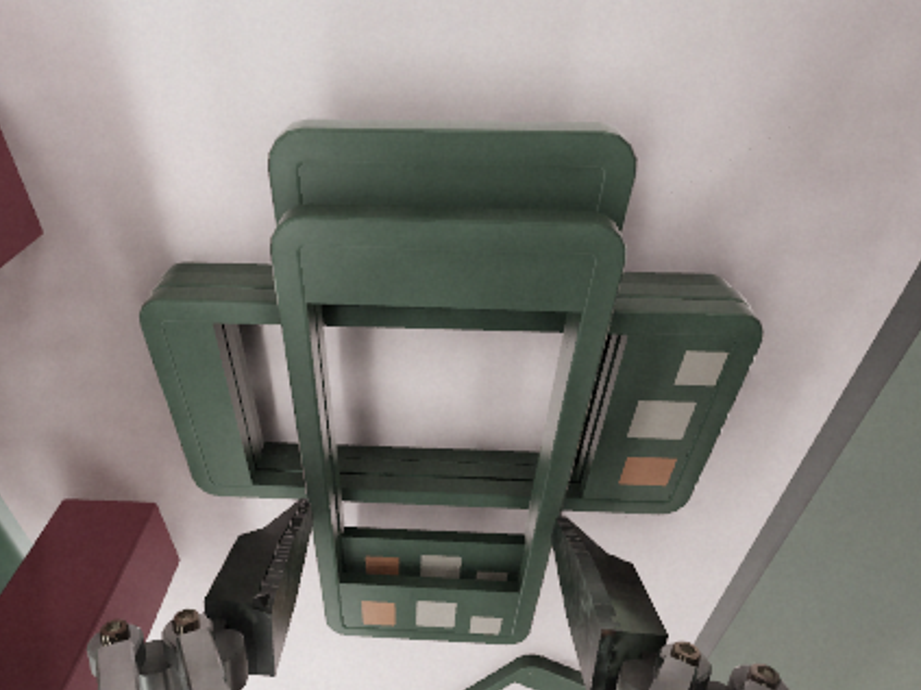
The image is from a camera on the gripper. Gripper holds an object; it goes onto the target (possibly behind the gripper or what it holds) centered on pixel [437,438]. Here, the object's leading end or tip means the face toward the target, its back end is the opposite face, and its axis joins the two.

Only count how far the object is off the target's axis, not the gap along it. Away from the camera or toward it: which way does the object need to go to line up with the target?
toward
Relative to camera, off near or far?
Far
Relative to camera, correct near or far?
Near
